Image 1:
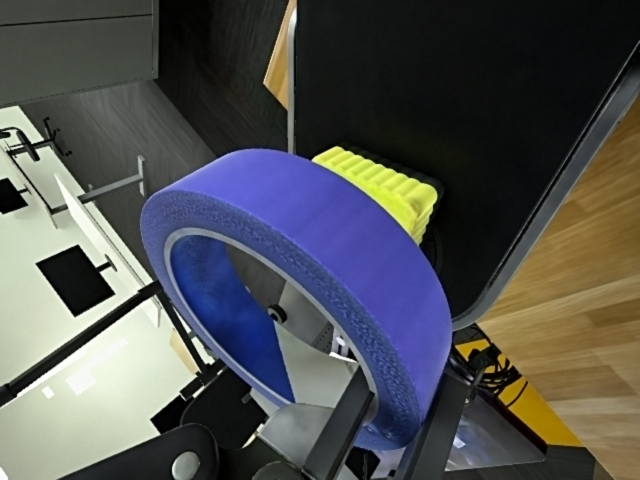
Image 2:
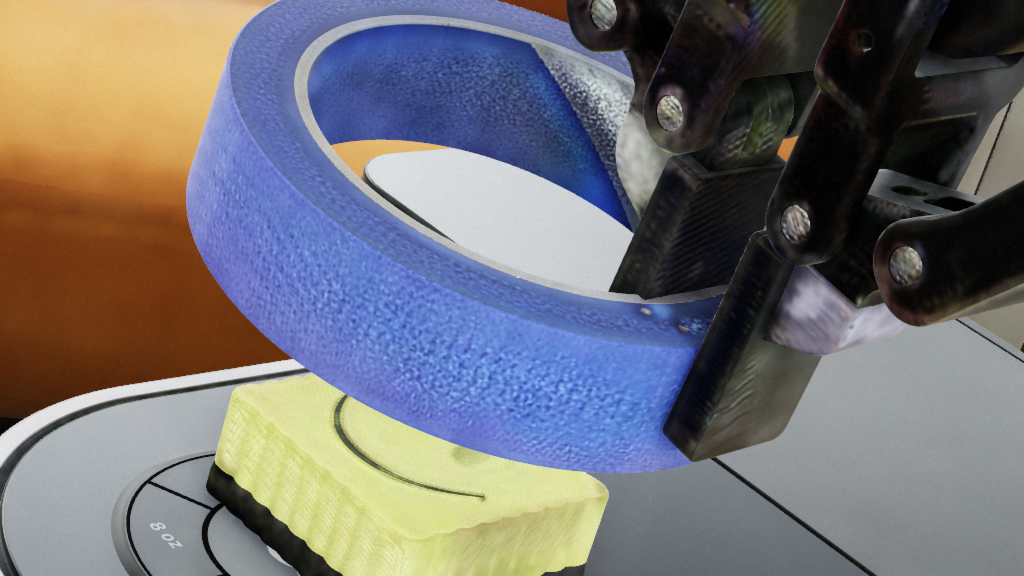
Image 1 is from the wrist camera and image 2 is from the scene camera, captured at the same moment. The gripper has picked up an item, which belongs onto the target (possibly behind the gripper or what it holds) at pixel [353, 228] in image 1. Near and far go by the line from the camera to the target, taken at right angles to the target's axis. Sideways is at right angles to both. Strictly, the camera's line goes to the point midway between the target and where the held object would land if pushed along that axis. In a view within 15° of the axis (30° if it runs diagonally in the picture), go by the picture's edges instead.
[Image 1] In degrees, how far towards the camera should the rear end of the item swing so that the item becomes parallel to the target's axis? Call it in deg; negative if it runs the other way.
-2

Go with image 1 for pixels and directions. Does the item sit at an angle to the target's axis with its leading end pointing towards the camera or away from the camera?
away

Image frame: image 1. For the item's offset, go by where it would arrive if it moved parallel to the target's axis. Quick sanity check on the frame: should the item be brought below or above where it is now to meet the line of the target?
Above

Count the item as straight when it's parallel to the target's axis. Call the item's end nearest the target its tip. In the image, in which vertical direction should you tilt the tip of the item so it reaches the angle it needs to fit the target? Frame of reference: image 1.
Down

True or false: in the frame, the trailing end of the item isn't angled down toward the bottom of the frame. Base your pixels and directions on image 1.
False
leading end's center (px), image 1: [303, 286]
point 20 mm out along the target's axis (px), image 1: [322, 252]
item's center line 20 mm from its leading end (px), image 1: [267, 327]
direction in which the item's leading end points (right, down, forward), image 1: [0.54, -0.56, 0.63]
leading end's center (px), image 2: [487, 271]
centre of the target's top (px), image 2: [423, 440]
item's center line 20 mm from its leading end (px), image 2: [528, 172]
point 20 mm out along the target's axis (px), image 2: [453, 340]
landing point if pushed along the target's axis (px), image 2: [430, 457]
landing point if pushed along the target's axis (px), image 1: [361, 238]
